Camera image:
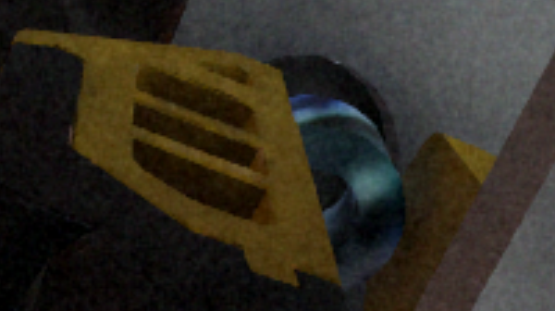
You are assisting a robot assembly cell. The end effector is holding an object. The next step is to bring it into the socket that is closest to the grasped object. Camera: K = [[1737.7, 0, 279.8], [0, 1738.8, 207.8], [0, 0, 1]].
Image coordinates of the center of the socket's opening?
(301, 154)
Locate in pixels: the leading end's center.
(306, 174)
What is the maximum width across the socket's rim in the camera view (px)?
199 px
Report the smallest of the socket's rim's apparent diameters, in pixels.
193 px
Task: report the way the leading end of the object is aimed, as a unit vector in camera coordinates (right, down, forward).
[-0.06, -0.31, 0.95]
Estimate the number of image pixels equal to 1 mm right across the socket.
8.5
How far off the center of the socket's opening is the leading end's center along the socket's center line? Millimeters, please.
Unclear from nearly end-on: probably 9 to 30 mm. A look from the side would settle it.
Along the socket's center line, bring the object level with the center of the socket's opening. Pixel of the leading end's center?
(283, 156)
